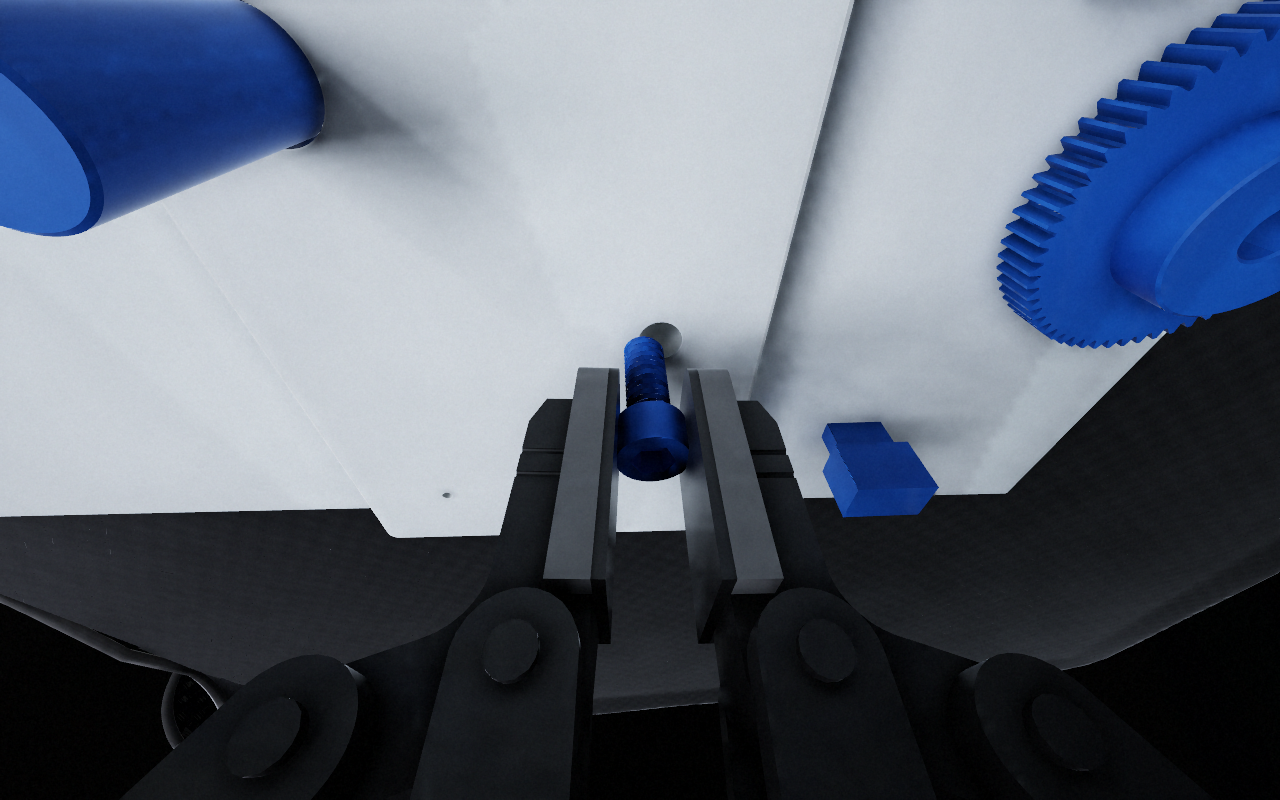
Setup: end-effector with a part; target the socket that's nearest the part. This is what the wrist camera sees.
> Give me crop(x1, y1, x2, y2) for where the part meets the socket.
crop(550, 300, 720, 470)
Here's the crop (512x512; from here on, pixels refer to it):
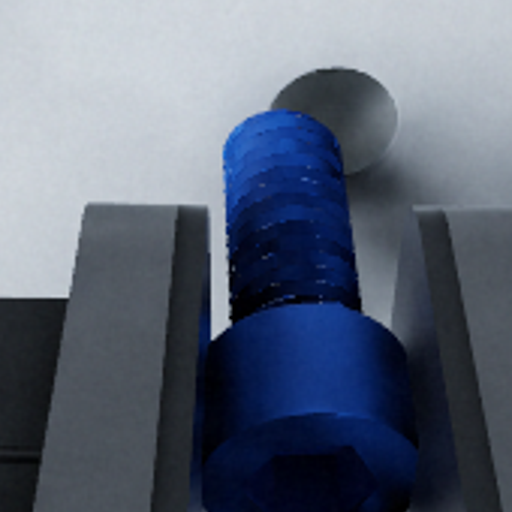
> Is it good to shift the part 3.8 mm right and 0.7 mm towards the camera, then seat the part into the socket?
No. Swing the part's back end 5° towards the camera, pivoting on its leading end. Then make that move, and guide it straight in.
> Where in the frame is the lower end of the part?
[281, 153]
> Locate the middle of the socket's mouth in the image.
[332, 124]
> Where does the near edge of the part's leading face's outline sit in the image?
[275, 106]
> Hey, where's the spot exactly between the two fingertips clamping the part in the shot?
[307, 404]
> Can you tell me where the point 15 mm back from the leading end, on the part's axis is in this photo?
[295, 310]
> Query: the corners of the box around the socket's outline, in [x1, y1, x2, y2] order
[268, 70, 396, 176]
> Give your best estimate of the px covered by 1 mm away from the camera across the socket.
11.8
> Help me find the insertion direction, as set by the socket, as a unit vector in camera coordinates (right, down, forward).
[-0.04, -0.67, 0.74]
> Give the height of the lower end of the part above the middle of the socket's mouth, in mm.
1.7
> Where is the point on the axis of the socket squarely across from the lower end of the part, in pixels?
[334, 138]
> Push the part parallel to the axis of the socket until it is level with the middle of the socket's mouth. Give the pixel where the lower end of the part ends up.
[280, 139]
